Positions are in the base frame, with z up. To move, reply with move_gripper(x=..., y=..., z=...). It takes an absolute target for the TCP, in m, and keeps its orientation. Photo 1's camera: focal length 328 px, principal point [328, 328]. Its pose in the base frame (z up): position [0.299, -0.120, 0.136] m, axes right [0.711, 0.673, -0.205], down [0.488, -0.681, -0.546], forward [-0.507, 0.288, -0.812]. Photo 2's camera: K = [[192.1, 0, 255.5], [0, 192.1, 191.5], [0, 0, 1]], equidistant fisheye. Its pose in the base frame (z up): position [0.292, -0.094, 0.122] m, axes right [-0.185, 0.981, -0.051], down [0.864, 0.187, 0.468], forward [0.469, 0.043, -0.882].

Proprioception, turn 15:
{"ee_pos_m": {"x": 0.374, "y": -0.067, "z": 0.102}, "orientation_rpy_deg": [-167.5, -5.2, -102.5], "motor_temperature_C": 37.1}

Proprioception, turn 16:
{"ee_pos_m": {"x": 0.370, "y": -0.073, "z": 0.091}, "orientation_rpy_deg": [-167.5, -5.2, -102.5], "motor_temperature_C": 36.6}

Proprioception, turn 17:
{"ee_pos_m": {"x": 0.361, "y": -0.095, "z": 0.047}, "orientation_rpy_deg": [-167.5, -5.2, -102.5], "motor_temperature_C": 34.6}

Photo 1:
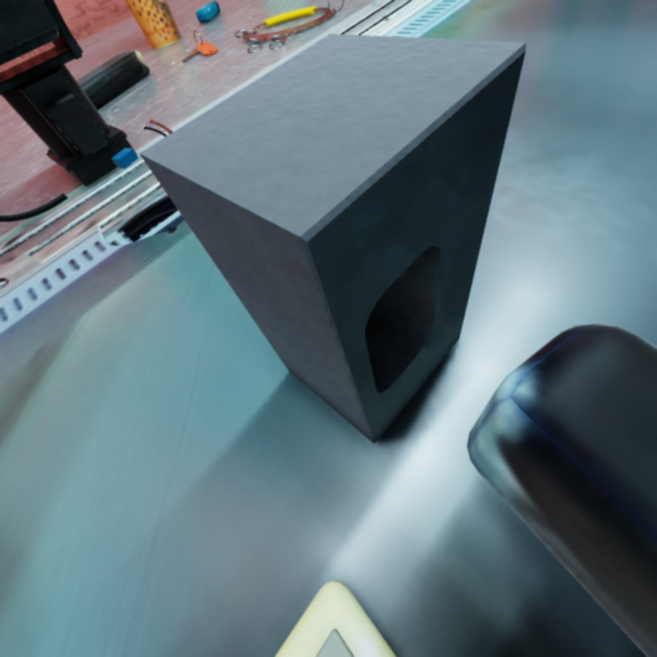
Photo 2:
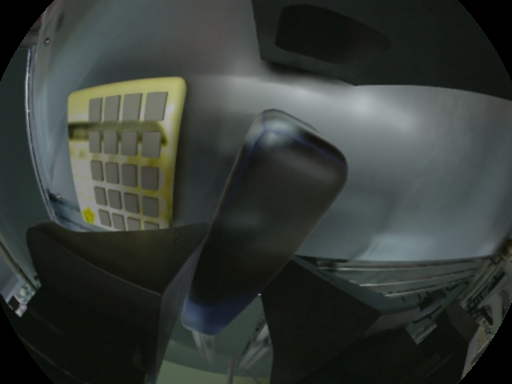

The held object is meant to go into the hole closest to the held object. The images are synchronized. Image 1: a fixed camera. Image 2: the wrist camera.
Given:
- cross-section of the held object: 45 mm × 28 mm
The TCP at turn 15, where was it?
{"x": 0.374, "y": -0.067, "z": 0.102}

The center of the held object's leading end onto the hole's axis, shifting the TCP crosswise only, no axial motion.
move_gripper(x=0.361, y=-0.094, z=0.044)

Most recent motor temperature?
34.6 C

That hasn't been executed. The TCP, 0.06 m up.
move_gripper(x=0.361, y=-0.095, z=0.107)
